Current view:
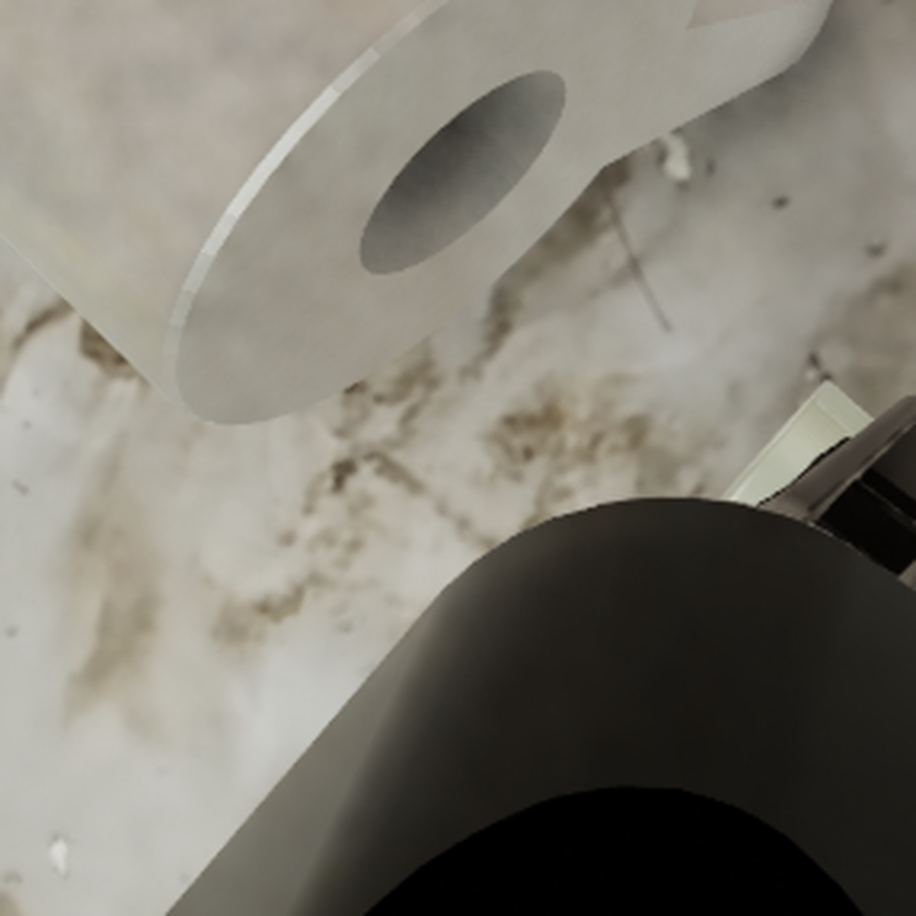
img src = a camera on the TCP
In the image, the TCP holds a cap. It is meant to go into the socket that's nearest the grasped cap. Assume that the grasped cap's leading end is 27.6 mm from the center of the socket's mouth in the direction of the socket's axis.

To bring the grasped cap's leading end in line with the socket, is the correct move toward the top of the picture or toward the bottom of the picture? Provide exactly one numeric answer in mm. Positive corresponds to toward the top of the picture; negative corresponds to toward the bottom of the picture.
1.5
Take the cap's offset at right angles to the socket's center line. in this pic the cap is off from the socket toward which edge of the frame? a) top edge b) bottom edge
b
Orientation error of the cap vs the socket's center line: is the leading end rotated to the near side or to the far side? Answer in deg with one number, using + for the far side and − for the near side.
-8
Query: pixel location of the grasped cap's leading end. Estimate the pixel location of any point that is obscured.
(750, 467)
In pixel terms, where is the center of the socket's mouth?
(467, 173)
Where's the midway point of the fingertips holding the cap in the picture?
(880, 563)
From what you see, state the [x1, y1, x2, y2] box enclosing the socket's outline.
[359, 71, 565, 274]
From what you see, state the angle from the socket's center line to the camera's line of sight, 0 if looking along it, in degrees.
70
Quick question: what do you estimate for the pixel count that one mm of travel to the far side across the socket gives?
5.2
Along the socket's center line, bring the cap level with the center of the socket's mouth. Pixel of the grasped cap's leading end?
(451, 190)
